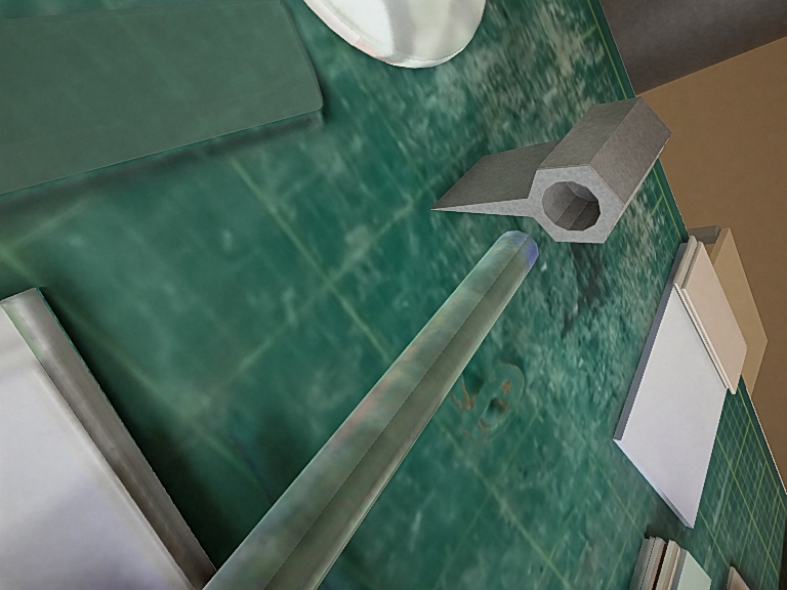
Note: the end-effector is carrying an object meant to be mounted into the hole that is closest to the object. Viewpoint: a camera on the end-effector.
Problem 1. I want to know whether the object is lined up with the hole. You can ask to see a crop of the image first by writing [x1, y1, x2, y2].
[390, 100, 690, 400]
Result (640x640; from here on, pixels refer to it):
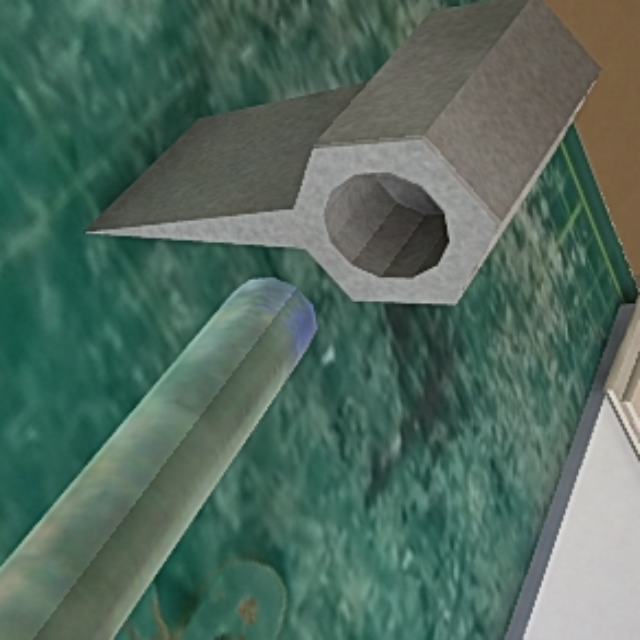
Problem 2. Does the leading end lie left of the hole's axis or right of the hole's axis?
left
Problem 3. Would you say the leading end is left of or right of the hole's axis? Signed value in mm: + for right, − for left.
-3.7
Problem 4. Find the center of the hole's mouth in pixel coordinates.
[383, 227]
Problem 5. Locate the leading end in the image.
[276, 312]
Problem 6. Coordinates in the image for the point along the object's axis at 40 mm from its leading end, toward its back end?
[95, 552]
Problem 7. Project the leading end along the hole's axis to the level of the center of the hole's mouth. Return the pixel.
[376, 185]
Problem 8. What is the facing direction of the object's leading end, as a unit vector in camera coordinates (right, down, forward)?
[0.54, -0.54, 0.65]
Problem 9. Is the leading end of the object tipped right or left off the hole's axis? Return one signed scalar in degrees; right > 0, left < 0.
-1
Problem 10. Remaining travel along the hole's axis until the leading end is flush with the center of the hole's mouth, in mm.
25.0 mm
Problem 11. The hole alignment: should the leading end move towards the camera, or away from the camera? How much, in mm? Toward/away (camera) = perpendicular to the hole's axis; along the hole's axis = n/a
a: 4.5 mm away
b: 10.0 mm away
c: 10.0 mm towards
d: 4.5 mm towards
a
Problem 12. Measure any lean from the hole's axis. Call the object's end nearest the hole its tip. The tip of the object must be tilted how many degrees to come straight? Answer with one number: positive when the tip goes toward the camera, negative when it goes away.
+13°
